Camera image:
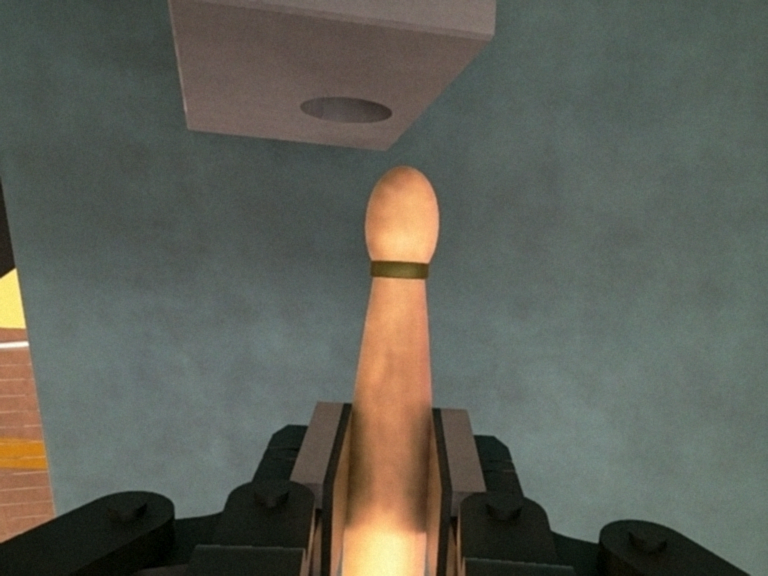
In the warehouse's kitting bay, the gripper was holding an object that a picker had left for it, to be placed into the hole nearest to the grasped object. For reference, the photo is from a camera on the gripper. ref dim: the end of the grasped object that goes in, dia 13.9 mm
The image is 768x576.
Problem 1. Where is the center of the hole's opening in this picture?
[346, 110]
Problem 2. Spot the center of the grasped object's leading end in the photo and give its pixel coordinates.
[405, 166]
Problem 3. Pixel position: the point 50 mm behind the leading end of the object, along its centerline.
[390, 432]
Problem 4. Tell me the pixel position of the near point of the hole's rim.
[345, 97]
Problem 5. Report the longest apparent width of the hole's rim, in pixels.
92 px
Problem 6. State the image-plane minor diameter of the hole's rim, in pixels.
25 px
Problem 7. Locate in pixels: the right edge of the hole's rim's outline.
[392, 114]
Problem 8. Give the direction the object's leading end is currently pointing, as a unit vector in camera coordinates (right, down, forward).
[0.06, -1.00, -0.01]
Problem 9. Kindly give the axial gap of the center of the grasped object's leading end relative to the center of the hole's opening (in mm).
8 mm
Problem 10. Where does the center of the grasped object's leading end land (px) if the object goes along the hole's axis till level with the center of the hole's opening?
[407, 124]
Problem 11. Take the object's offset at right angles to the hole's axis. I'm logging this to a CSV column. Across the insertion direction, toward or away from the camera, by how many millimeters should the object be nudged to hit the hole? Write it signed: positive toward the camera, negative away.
7
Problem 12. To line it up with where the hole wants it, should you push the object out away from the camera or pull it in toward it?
Pull in
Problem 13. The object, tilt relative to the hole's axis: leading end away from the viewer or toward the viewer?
Toward
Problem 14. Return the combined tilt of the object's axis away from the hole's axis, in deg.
4°
